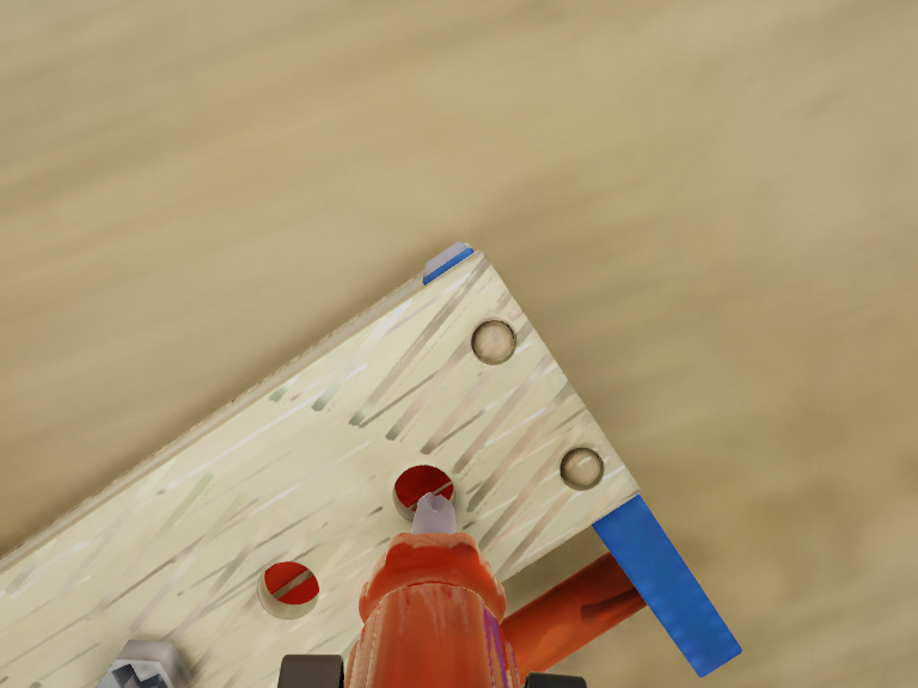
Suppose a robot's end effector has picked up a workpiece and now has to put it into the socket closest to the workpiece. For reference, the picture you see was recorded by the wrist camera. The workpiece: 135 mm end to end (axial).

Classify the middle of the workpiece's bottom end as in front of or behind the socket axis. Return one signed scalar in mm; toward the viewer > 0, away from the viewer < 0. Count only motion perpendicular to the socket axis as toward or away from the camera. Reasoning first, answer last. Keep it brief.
Leading end at (433, 501), socket at (423, 495)
Gap along the axis ≈ 0.1 mm
Pushed straight in, it lands at (433, 501)
Its miss has a component of 6.1 px away from the viewer
Scale that way ≈ 4.05 px/mm
Offset = 6.1 / 4.05 = 1.5 mm
Answer: -1.5
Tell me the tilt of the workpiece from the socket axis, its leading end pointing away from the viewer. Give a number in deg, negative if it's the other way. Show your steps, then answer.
If it were straight, the workpiece would be seen about 17° from end-on
It's seen about 17° from end-on
Its back end leans 17 - 17 = 0°
Answer: 0
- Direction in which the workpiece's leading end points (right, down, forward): [-0.03, -0.13, 0.99]
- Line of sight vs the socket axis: 17 deg
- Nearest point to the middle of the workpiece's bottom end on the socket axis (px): (423, 495)
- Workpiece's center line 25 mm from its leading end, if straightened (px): (433, 536)
